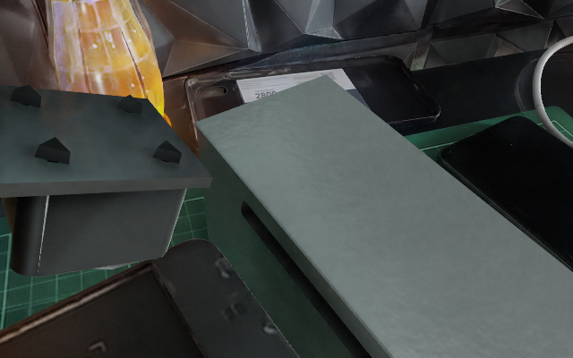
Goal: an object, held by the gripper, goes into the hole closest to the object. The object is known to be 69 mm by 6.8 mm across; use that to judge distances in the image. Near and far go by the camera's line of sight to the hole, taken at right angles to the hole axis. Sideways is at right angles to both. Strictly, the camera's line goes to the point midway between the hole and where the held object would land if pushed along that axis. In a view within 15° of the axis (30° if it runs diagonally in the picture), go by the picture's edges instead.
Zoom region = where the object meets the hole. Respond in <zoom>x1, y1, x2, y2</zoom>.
<zoom>120, 8, 470, 358</zoom>
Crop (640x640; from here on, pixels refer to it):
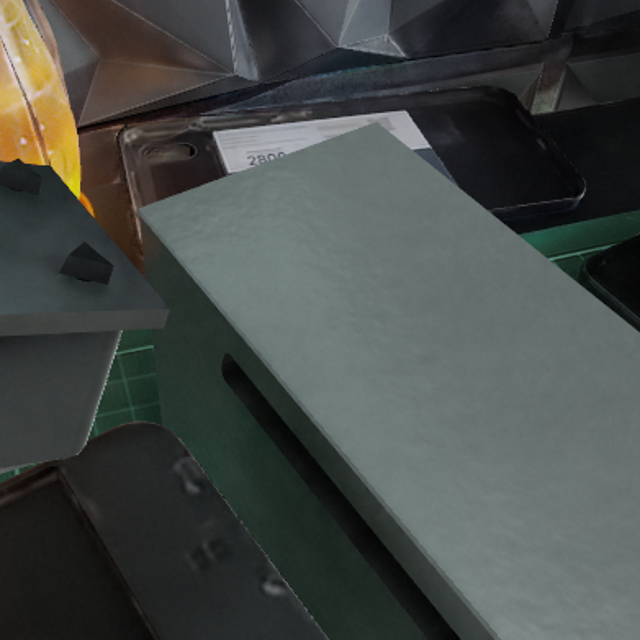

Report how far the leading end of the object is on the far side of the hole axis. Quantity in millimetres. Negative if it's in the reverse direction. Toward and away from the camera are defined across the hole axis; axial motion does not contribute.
6

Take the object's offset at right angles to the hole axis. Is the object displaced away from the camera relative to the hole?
Yes

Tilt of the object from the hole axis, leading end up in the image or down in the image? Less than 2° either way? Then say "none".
none

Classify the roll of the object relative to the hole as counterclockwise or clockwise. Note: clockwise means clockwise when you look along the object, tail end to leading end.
counterclockwise

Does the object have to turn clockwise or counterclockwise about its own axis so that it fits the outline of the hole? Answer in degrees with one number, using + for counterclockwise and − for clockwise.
-5
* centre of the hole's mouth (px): (336, 504)
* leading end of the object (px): (260, 544)
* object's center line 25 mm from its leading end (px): (119, 629)
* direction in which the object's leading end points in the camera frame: [0.82, -0.39, 0.42]
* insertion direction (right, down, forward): [0.82, -0.38, 0.43]
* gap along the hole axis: 13 mm
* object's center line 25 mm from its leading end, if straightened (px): (119, 630)
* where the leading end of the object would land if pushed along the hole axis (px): (323, 507)
